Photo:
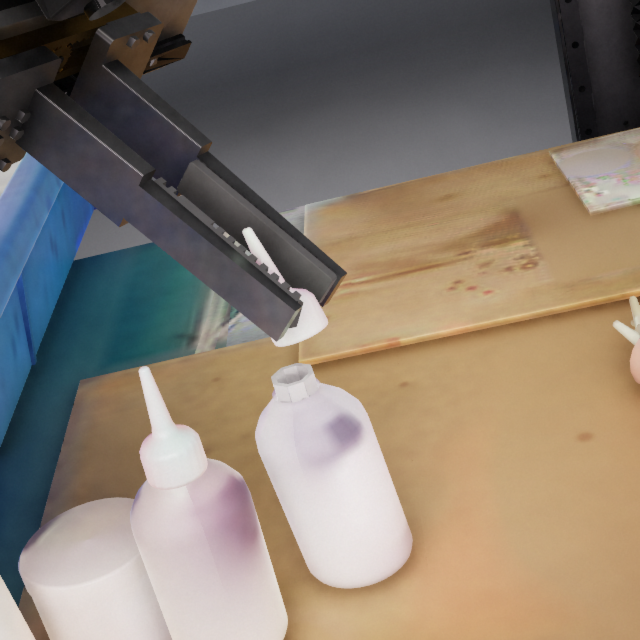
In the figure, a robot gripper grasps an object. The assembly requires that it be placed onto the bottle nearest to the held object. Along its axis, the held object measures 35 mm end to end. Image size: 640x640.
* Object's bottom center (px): x=302, y=334
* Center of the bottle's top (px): x=292, y=374
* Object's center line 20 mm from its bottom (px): x=271, y=274
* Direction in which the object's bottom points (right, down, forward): [0.43, 0.85, 0.31]
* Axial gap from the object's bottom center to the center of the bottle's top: 9 mm
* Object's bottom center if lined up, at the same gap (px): x=284, y=348
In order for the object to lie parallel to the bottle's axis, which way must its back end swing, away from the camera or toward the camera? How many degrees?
8 degrees toward
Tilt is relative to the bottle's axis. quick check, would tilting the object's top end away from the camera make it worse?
yes
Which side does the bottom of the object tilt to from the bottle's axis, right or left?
Right
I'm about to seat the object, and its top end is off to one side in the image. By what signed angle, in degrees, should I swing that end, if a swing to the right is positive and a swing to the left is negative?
11°
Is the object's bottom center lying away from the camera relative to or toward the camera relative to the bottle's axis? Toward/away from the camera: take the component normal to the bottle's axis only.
Away
